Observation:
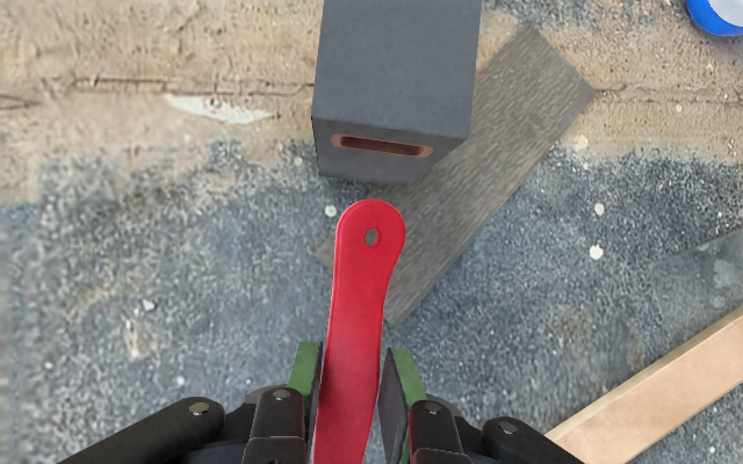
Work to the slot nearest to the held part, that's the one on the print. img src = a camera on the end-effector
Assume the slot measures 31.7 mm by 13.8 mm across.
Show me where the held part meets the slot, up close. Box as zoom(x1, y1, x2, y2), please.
zoom(240, 80, 620, 460)
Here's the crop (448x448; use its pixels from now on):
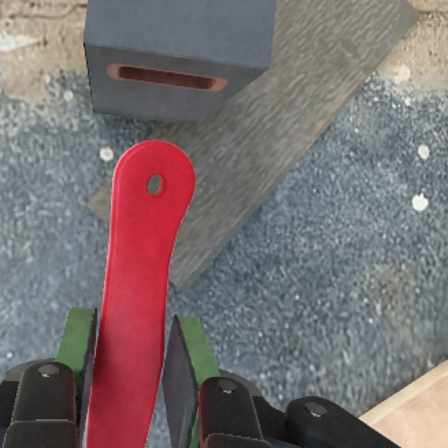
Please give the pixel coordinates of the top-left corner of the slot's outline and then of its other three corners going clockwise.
[118, 65], [219, 79], [209, 90], [116, 77]
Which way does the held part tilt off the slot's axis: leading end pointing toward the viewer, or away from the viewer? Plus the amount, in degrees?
toward, 6°
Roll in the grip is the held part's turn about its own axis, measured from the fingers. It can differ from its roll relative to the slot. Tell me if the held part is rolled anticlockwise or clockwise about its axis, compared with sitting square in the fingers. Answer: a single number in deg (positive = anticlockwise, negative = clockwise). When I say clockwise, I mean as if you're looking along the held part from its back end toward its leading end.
-7
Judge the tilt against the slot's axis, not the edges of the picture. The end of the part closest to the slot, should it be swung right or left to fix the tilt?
It should be swung left.
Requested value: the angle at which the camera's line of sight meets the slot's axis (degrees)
74°
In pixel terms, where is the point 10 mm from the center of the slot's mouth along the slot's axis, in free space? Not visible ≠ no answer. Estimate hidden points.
[163, 108]
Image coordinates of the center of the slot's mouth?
[166, 78]
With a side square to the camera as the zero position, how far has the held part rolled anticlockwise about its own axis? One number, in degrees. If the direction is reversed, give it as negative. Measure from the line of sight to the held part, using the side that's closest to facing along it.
-11
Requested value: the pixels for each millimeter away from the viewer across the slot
0.9
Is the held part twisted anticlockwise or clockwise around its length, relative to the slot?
clockwise
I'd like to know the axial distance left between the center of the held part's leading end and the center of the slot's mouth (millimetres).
20.7 mm
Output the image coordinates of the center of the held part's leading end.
[160, 140]
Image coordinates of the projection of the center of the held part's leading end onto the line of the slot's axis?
[159, 141]
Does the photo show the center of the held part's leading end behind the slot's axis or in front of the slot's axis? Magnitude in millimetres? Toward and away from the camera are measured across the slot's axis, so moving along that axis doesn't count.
in front, 2.8 mm
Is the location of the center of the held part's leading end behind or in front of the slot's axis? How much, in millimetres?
in front, 2.8 mm
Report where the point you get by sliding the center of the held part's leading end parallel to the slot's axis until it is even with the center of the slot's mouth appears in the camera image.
[167, 75]
